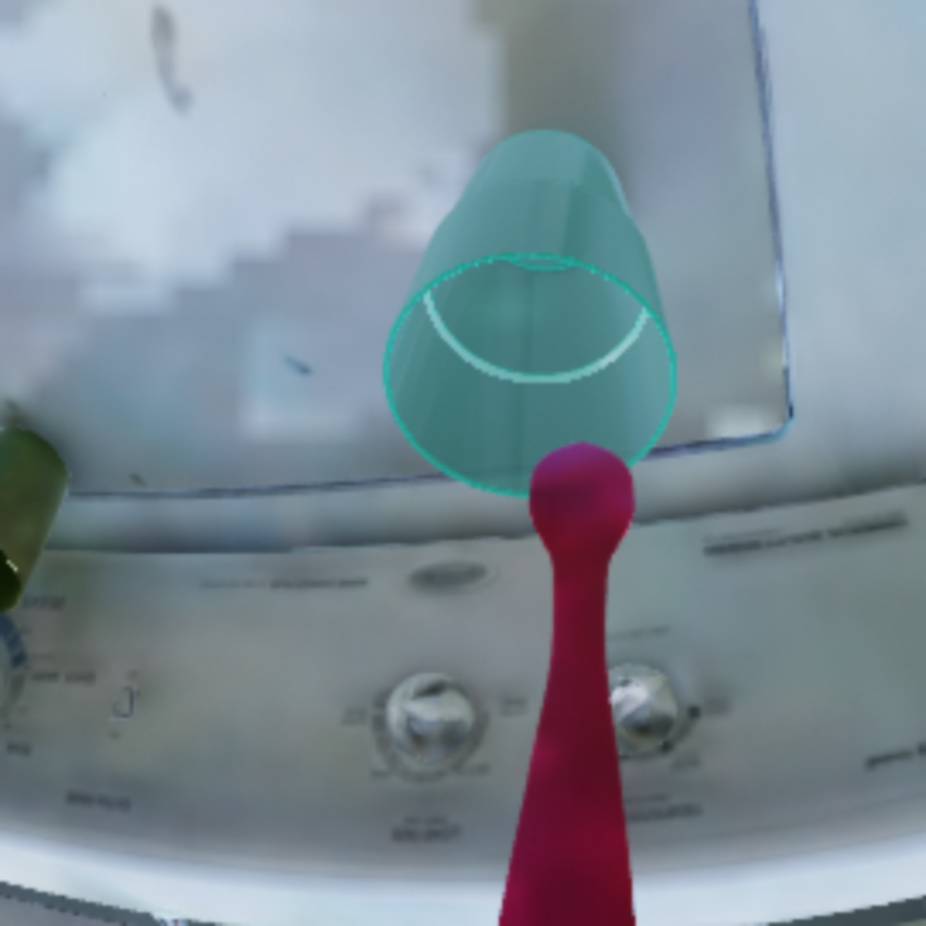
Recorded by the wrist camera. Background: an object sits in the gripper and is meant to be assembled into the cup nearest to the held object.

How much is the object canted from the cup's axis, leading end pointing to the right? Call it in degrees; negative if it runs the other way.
1

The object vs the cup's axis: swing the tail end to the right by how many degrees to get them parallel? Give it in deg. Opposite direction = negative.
1

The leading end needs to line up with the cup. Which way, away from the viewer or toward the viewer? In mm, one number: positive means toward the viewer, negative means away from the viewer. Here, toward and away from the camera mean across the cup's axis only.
-4.4

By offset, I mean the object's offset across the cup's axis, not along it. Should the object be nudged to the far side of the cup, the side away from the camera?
Yes

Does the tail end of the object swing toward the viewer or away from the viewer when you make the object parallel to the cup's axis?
Away
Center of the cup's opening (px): (529, 386)
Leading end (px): (583, 445)
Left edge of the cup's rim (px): (388, 377)
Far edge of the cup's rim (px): (526, 494)
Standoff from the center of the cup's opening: 32.8 mm
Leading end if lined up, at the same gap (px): (523, 455)
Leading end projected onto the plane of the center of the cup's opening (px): (583, 376)
